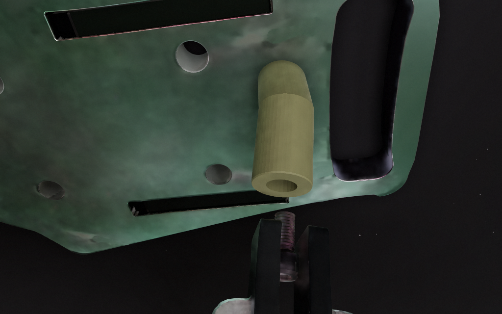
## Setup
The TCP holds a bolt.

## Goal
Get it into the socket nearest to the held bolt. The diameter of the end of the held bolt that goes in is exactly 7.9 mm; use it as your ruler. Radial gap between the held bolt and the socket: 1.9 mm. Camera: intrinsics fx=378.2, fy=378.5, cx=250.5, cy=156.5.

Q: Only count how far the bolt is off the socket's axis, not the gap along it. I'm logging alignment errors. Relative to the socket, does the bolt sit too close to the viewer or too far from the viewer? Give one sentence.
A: It sits too far from the viewer.

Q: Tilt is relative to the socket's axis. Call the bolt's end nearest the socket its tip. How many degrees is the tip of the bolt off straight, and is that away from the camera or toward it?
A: 5°, away from the camera

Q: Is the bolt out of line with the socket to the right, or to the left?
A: right

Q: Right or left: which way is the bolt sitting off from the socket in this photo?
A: right

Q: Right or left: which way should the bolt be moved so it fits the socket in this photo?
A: left
